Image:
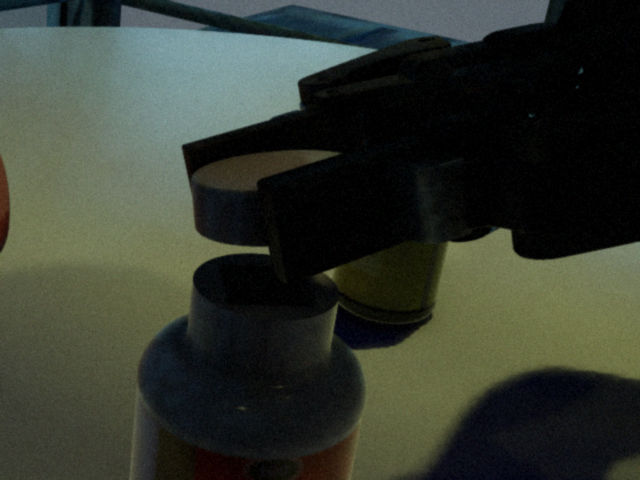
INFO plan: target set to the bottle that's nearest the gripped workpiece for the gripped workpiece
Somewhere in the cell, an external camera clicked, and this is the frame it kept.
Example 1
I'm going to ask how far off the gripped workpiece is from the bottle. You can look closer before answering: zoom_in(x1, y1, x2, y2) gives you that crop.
zoom_in(80, 120, 360, 400)
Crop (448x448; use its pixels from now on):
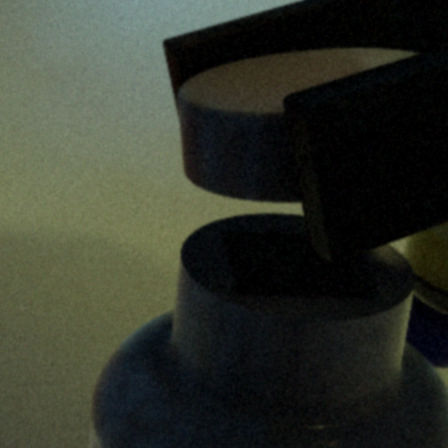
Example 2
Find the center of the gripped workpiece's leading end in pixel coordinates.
x=324, y=160
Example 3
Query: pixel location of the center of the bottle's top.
x=298, y=263
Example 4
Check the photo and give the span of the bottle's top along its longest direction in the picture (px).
236
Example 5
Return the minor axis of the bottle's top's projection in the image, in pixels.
104
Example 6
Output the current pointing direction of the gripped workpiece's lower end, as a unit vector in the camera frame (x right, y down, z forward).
[0.06, 0.95, 0.30]
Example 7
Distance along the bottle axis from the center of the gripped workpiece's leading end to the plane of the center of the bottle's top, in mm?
16.5 mm
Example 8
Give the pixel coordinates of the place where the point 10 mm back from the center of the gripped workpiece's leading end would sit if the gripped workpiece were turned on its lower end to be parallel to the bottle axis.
x=333, y=95
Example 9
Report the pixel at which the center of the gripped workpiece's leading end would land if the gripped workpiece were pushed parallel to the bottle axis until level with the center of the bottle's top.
x=309, y=263
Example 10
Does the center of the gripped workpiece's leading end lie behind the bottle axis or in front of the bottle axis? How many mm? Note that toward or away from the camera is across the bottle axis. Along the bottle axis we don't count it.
0.5 mm behind
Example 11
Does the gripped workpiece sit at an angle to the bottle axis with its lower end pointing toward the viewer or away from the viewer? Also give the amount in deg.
5 degrees toward
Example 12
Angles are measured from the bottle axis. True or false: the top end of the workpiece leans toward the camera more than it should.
False
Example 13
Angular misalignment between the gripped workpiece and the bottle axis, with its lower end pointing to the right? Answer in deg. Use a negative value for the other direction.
12
